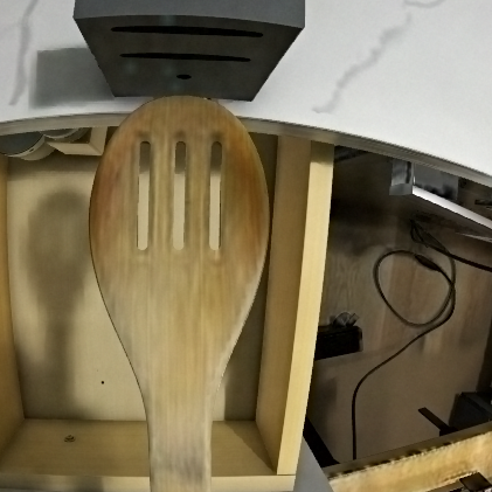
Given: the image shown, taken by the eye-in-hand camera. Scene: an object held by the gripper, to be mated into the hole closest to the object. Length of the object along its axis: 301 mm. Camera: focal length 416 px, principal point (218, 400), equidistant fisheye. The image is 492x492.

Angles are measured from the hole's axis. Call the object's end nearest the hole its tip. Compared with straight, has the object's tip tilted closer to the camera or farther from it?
Farther from the camera.
